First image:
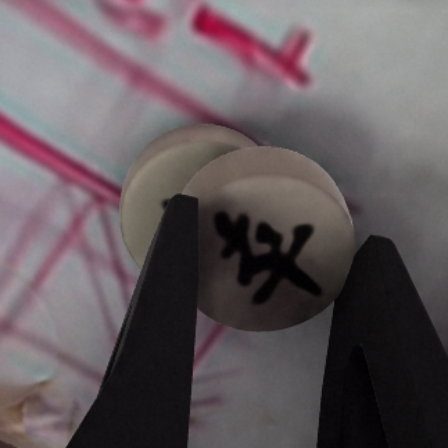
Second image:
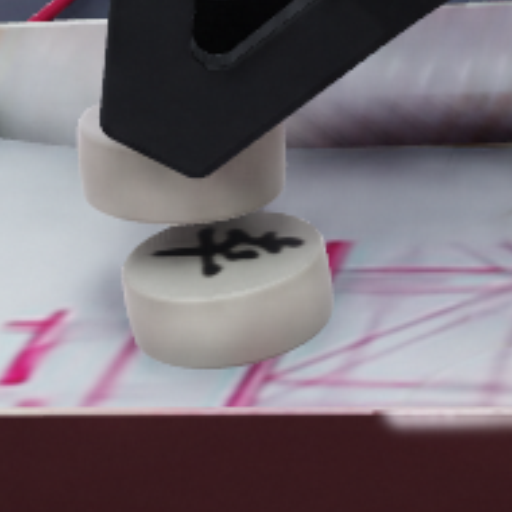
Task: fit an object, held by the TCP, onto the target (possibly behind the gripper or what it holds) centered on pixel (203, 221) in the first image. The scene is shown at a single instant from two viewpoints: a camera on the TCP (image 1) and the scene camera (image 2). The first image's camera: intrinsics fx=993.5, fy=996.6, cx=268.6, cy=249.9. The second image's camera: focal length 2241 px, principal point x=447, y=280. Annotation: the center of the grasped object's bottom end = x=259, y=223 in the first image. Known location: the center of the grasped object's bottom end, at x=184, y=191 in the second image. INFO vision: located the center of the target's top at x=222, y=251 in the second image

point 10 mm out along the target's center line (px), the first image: x=205, y=247
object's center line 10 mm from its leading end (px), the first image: x=266, y=257
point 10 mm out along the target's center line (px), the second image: x=209, y=180
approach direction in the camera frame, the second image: [0.12, 0.89, 0.44]
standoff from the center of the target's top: 6 mm
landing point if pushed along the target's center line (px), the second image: x=192, y=231
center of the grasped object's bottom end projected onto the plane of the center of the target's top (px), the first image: x=256, y=209
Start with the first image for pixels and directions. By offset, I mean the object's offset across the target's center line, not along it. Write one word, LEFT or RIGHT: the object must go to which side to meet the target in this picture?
LEFT
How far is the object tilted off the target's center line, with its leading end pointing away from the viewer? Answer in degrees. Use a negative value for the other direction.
-7
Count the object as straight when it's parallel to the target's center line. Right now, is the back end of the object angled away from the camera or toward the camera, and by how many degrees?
Away from the camera, 7 degrees
